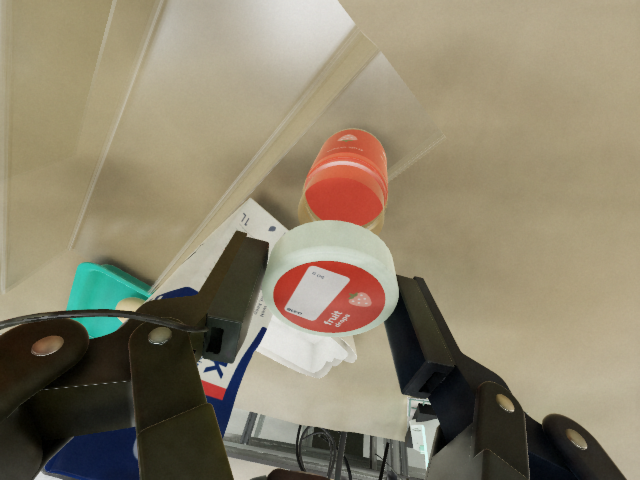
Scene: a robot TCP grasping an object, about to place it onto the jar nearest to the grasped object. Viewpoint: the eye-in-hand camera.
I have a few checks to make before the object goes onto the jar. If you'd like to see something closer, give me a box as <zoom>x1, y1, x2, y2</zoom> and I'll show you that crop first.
<zoom>190, 150, 420, 380</zoom>
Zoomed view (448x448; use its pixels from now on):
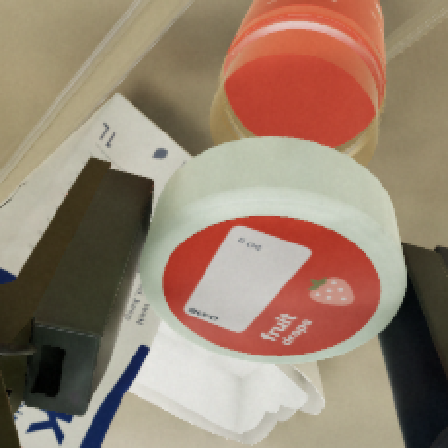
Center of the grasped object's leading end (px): (273, 233)
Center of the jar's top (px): (291, 132)
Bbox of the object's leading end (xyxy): [154, 135, 395, 306]
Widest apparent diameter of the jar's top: 170 px
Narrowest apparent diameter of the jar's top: 142 px
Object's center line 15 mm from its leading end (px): (271, 284)
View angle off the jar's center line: 33.8°
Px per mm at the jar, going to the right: 3.6
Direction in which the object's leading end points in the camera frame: [0.06, -0.63, 0.78]
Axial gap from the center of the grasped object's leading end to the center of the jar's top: 35.9 mm
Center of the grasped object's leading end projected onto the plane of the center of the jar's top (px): (290, 145)
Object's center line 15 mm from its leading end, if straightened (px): (263, 283)

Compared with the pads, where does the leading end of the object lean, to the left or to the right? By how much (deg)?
Right, 0.5°

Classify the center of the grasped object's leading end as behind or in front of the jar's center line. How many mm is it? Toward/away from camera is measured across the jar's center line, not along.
Behind, 4.4 mm

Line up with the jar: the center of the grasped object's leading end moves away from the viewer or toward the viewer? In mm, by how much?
Toward, 4.4 mm
